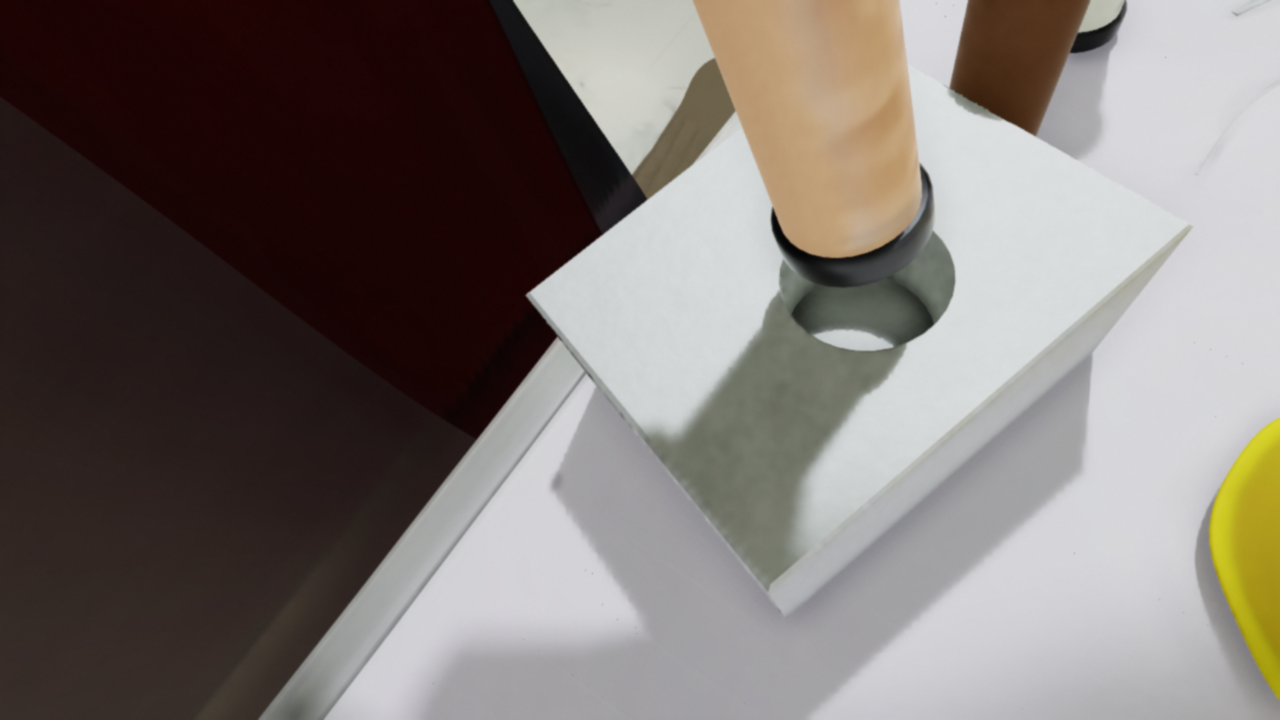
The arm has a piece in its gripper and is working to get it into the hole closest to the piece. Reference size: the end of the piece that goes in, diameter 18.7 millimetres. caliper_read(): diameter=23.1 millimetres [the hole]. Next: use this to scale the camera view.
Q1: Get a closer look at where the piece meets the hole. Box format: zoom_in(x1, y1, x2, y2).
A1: zoom_in(580, 0, 1060, 480)
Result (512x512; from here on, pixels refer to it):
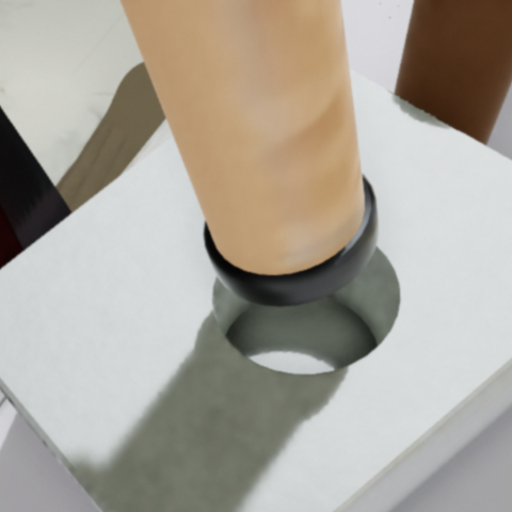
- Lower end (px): [291, 242]
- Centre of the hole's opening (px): [303, 293]
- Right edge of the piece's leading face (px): [379, 234]
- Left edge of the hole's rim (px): [212, 291]
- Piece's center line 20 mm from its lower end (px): [262, 109]
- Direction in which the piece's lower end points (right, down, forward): [0.39, 0.46, 0.80]
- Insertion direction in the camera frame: [0.25, 0.42, 0.87]

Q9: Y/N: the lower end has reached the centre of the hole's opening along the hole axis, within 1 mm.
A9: No

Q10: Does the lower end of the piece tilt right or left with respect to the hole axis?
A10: Right

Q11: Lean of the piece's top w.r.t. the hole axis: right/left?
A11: Left

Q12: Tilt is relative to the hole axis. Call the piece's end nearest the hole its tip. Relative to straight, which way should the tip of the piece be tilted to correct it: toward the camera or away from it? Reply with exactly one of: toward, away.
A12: away

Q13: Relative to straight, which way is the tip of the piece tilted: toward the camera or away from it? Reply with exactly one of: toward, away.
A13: toward
